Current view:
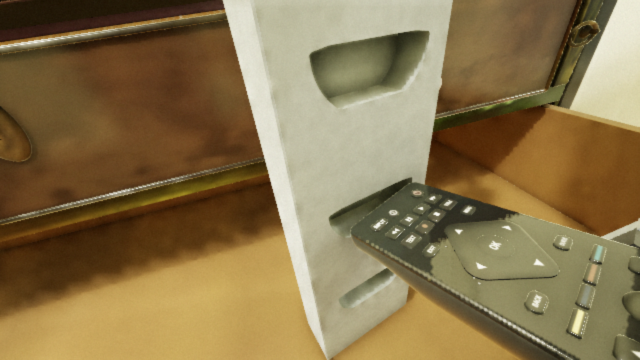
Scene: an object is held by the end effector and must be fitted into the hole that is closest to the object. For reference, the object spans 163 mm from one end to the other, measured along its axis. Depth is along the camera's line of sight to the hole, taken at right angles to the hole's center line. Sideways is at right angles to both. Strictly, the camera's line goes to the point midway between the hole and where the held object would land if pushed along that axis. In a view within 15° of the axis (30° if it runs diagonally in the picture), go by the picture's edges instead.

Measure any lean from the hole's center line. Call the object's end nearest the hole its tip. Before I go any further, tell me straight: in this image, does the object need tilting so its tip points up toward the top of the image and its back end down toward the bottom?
Yes
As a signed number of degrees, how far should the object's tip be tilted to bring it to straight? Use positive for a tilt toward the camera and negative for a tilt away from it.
-2°
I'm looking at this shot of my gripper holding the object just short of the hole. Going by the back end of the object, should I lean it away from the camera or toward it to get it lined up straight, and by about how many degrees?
Toward the camera, 2°
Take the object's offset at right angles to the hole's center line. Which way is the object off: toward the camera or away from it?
Away from the camera, 3.1 mm.
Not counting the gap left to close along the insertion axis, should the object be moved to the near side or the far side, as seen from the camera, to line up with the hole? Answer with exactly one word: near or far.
near
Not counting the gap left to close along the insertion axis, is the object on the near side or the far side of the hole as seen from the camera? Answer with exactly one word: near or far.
far
